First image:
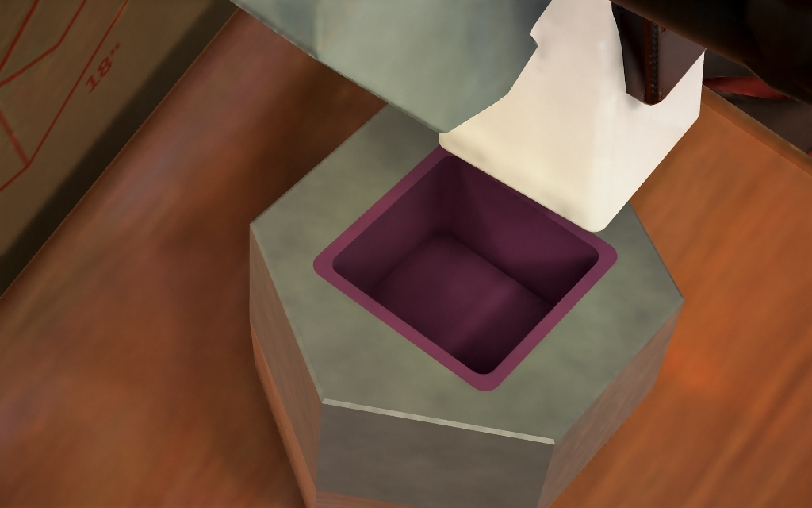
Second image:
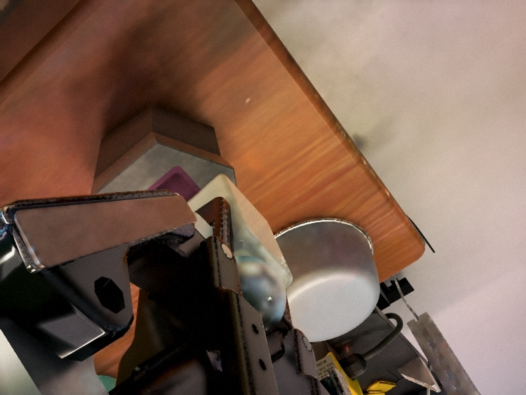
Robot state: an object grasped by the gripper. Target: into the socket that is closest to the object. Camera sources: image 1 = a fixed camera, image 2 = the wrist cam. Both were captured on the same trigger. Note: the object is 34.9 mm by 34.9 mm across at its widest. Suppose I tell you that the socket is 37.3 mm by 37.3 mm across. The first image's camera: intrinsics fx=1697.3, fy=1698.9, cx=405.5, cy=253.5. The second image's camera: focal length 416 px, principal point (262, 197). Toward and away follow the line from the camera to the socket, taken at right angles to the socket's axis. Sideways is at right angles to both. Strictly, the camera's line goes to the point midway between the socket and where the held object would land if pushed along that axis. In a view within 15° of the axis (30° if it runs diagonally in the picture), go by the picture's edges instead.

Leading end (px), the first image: (569, 129)
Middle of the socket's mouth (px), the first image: (466, 259)
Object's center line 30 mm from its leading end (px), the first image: (580, 13)
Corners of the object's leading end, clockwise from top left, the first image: (543, 29), (703, 113), (597, 240), (432, 145)
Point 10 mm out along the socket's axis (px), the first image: (472, 227)
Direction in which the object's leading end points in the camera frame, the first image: [0.01, 0.58, 0.81]
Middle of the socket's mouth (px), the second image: (173, 220)
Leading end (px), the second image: (218, 222)
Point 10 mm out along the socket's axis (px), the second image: (175, 227)
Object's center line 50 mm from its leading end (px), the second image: (235, 272)
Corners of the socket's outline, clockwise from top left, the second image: (118, 219), (177, 170), (223, 221), (169, 267)
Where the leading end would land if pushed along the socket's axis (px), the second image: (207, 204)
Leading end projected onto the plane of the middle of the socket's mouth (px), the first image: (548, 218)
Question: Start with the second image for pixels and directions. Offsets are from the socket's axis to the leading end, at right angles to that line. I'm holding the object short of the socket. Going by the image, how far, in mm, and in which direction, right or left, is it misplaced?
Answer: 19.2 mm, right
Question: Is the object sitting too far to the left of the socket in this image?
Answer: No
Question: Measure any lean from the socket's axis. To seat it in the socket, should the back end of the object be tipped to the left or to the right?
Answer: right
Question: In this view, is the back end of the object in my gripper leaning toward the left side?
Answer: Yes
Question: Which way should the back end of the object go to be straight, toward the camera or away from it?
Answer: Away from the camera, by 2°.
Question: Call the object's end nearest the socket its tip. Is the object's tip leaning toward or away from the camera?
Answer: It's leaning away from the camera.
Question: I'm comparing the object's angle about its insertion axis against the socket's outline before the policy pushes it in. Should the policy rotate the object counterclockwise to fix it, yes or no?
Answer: No.
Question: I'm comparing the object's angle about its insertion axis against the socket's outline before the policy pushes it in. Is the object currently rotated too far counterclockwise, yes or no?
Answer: Yes.
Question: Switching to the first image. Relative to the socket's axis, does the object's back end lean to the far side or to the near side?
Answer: Near side
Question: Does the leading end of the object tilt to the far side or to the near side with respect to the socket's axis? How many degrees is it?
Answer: Far side, 2 degrees
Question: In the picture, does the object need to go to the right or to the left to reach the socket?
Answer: It needs to go to the left.
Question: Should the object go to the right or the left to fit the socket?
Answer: It should go to the left.
